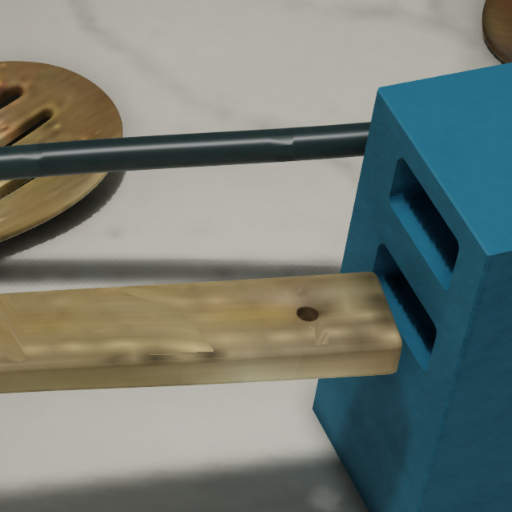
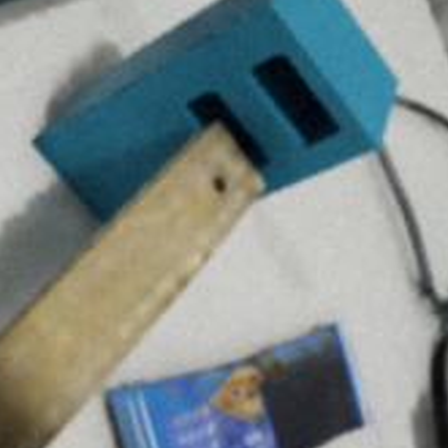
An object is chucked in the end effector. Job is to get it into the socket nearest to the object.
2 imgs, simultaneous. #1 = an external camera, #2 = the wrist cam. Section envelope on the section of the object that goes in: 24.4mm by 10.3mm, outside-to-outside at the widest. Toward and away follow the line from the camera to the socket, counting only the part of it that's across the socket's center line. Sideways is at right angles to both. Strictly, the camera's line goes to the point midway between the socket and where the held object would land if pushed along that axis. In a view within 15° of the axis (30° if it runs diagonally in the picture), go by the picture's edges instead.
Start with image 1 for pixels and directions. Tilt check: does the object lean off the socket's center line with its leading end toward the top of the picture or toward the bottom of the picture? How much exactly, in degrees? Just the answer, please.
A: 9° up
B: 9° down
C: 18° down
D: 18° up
B

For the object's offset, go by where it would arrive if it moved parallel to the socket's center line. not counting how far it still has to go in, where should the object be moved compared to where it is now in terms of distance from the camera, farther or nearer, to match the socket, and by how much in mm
farther, 4.6 mm

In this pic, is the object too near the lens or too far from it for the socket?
Too near

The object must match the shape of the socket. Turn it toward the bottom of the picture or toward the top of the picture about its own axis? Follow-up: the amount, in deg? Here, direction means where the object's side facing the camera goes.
Down, 5°

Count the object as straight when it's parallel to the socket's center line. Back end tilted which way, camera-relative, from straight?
Away from the camera.

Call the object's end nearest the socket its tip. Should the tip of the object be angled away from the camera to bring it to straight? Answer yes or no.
yes
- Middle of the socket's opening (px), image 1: (402, 305)
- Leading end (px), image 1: (388, 321)
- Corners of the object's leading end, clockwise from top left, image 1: (377, 268), (406, 343), (399, 375), (370, 301)
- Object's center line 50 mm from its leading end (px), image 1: (160, 339)
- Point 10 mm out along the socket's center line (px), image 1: (362, 315)
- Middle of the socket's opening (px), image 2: (225, 135)
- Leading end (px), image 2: (233, 158)
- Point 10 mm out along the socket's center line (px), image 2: (213, 155)
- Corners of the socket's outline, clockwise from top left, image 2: (177, 108), (213, 88), (272, 162), (235, 179)
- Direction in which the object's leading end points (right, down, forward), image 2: [0.46, -0.36, 0.81]
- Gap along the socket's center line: 6.3 mm
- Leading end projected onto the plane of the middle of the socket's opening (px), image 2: (239, 145)
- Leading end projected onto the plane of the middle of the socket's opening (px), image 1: (414, 315)

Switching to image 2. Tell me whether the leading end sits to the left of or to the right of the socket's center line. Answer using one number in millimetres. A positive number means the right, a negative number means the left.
5.3

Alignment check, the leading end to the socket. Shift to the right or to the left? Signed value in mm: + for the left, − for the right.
5.3

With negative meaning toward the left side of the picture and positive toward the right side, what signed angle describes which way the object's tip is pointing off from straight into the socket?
+9°

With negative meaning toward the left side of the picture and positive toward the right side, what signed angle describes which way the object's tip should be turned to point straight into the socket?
-9°

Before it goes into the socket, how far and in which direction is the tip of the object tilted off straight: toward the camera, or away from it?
6° away from the camera

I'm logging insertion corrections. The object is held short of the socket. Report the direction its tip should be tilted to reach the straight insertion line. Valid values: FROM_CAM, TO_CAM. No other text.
TO_CAM

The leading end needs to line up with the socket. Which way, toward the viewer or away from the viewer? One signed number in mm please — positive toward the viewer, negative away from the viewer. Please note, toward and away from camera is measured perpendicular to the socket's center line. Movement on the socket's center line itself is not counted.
0.6
